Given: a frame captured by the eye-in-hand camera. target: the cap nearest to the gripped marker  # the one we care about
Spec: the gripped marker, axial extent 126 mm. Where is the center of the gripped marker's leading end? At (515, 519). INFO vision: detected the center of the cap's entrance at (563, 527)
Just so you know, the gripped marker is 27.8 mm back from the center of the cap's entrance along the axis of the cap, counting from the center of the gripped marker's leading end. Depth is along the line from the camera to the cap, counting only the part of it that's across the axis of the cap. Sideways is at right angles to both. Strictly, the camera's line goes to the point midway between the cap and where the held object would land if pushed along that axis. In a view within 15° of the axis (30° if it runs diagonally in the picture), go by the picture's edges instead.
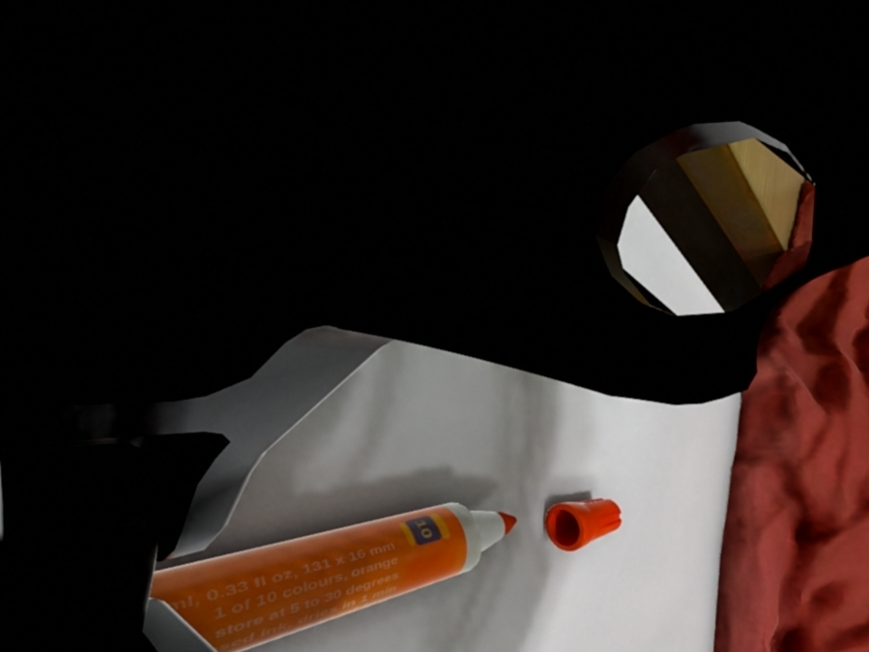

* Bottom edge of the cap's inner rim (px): (570, 545)
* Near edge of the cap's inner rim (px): (578, 523)
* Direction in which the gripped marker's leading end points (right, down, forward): [0.77, 0.02, 0.64]
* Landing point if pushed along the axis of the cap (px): (570, 505)
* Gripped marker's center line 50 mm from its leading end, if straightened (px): (367, 558)

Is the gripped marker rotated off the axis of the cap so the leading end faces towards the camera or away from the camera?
Towards

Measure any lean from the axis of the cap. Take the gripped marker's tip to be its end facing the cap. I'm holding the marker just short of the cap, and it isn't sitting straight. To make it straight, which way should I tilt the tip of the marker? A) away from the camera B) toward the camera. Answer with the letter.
A

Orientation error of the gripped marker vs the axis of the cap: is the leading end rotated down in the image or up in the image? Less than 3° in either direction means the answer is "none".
none

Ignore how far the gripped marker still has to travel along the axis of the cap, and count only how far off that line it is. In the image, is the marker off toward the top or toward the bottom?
Top

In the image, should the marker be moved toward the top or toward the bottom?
Bottom

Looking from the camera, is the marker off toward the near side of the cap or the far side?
Near side

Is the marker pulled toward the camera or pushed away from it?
pulled
